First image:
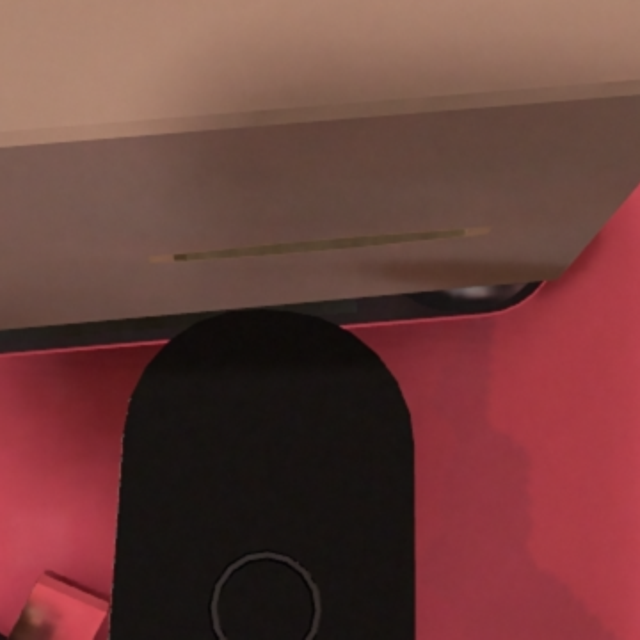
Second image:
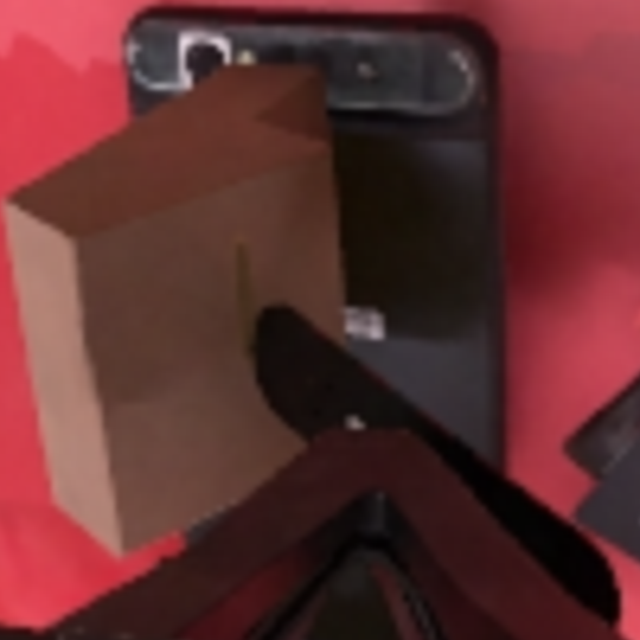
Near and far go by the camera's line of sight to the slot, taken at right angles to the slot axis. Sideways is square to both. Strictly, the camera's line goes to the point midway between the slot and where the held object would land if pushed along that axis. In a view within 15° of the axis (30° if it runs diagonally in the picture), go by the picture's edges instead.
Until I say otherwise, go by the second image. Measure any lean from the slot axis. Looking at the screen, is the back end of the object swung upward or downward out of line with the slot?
downward
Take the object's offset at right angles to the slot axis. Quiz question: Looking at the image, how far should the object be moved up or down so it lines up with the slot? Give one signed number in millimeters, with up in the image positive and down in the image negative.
+4 mm
